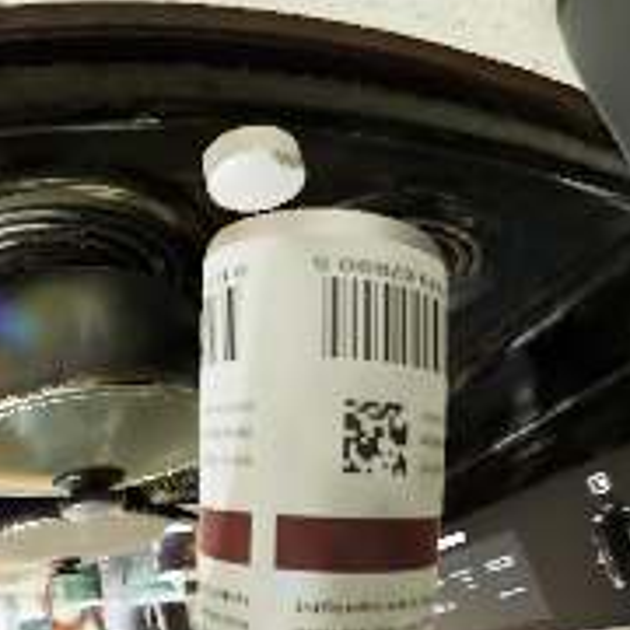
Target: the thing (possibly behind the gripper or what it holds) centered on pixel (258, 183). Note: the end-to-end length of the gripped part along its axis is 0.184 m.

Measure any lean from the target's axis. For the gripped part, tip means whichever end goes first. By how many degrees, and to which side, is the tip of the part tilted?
14° to the right

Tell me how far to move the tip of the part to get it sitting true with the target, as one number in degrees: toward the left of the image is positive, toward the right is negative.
14°

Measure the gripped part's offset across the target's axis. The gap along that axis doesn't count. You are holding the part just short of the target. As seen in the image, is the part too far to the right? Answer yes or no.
Yes

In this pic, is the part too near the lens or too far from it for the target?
Too near

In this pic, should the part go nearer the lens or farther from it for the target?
Farther

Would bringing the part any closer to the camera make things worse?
Yes

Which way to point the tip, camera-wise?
Away from the camera.
